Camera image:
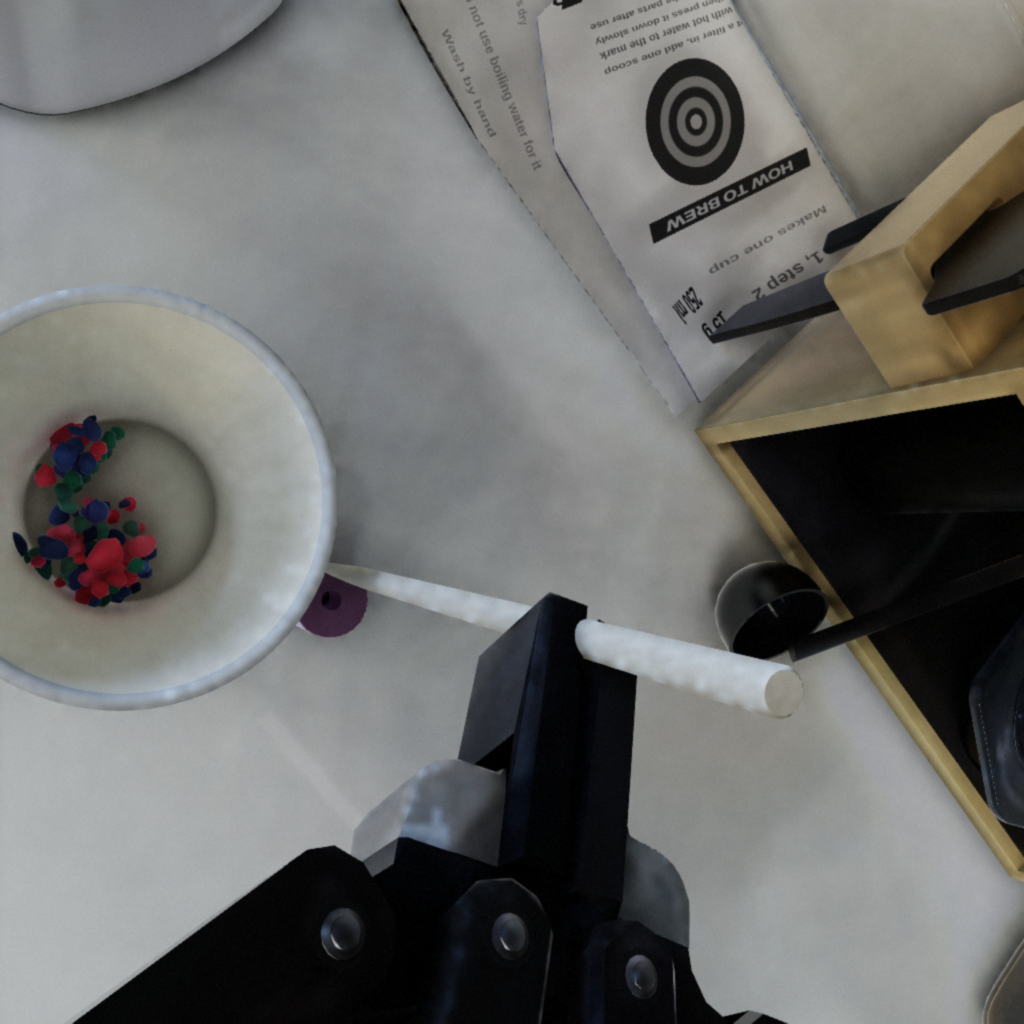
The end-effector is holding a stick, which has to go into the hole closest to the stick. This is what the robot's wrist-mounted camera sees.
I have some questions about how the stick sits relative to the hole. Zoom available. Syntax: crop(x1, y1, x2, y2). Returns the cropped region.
crop(250, 510, 390, 650)
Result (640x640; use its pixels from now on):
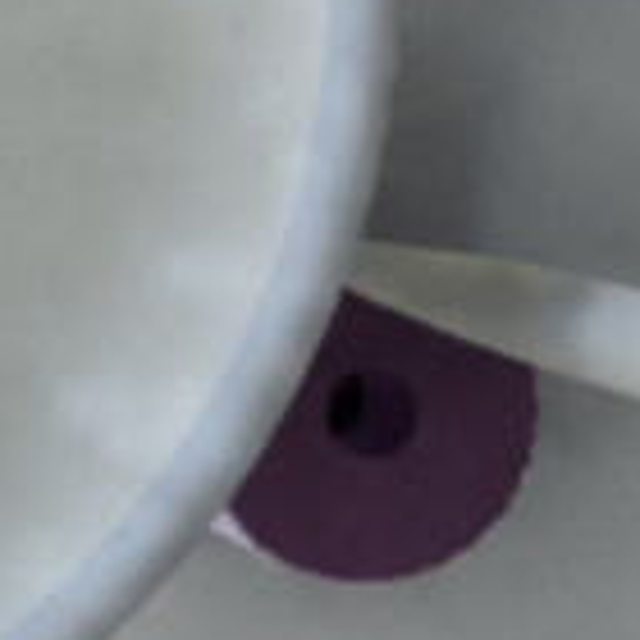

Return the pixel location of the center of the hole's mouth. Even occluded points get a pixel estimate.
(372, 413)

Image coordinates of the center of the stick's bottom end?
(361, 266)

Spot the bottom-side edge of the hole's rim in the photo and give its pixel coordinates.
(372, 459)

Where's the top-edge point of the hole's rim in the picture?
(373, 367)

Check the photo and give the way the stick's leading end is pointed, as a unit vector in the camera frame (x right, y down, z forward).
[-0.37, 0.00, 0.93]

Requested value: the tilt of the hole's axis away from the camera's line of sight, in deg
12.3°

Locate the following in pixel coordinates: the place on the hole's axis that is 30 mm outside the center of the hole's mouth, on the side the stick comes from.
(476, 443)

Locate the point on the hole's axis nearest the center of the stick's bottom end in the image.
(393, 419)

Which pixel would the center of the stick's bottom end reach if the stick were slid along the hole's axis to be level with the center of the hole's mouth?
(341, 263)

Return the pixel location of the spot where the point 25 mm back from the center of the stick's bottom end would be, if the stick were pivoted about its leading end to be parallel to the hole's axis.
(446, 279)

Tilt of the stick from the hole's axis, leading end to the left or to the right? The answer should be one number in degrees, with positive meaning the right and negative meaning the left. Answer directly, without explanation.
0.4

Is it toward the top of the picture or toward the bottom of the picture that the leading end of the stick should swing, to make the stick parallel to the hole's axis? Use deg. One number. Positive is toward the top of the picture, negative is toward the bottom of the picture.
-1.3

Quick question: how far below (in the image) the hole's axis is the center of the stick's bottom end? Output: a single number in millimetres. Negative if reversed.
-9.9

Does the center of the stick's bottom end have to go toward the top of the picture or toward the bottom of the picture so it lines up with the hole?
Down

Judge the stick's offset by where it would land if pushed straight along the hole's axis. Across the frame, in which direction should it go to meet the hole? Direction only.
right

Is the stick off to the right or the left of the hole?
It's off to the left.
